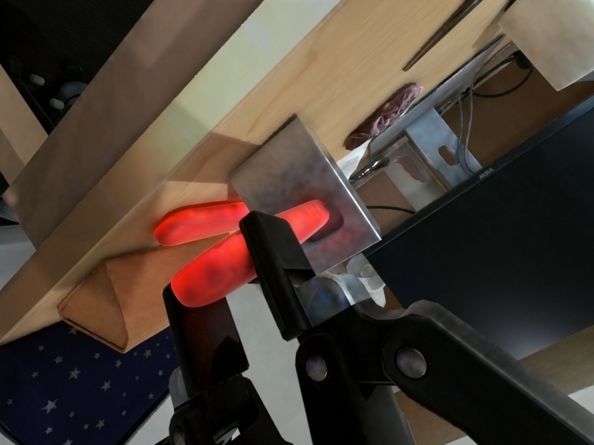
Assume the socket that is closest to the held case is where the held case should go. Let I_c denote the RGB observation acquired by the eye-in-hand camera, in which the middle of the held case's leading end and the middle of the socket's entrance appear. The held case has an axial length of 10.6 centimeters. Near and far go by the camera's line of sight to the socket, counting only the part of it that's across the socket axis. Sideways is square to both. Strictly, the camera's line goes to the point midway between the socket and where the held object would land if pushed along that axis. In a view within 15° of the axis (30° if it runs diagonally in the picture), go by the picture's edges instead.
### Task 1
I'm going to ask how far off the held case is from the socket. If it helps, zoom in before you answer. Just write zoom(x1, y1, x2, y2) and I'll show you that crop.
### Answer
zoom(150, 90, 410, 350)
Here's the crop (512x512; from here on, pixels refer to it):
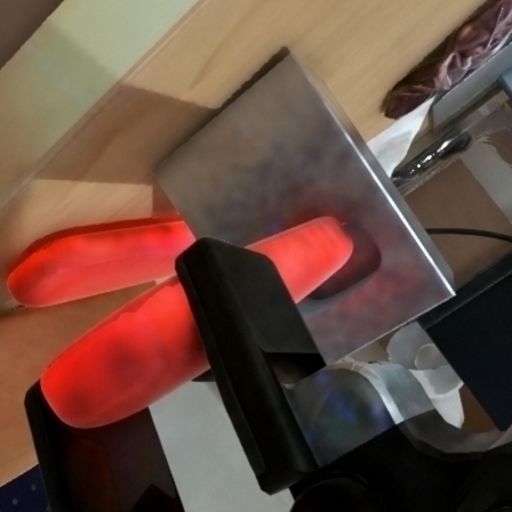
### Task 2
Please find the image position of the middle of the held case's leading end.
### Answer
(296, 263)
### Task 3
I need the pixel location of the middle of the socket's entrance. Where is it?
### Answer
(319, 274)
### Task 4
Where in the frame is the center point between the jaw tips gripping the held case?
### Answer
(144, 318)
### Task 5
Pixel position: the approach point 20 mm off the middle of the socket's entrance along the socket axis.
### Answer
(304, 284)
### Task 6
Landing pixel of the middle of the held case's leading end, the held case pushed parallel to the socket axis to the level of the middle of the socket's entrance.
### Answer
(301, 261)
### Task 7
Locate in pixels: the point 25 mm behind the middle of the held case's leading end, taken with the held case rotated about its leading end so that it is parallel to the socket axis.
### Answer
(273, 275)
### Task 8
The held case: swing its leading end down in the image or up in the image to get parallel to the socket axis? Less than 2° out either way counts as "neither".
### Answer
neither
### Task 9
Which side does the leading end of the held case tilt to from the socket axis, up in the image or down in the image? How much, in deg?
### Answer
1° up
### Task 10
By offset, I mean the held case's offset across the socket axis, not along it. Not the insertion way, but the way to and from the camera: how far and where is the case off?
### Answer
3 mm too far from the camera
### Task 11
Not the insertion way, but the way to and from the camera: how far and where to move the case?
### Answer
3 mm closer to the camera
